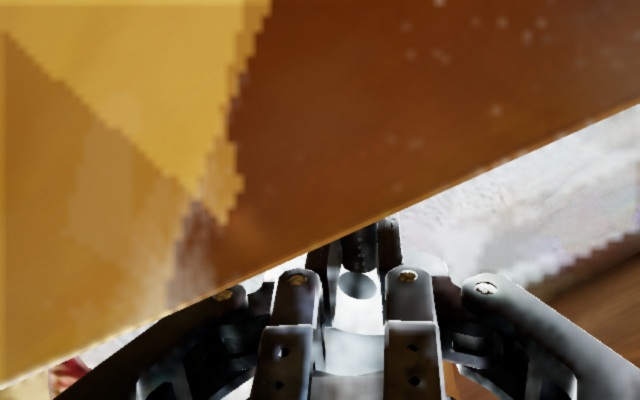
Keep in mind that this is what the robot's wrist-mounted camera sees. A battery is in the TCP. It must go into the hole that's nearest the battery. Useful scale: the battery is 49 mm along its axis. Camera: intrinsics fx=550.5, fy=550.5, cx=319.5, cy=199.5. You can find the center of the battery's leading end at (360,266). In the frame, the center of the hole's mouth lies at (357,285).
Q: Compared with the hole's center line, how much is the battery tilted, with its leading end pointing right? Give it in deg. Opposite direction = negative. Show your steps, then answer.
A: Leading end at (360,266)
10 mm back along its center line: (358,240)
If it were straight, that would be at (366,242)
The difference has a component of 7.5 px left
At about 2.99 px/mm, that's 7.5 / 2.99 = 2.5 mm
Its back end leans asin(2.5 / 10) = 14° that way, so its leading end points right
Answer: 14
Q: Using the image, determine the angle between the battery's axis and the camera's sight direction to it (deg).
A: 60°
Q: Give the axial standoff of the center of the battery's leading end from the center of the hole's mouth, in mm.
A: 7.9 mm
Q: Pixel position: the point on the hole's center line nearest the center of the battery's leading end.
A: (361,266)
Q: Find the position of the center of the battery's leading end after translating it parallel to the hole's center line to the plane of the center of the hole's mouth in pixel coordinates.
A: (356,284)
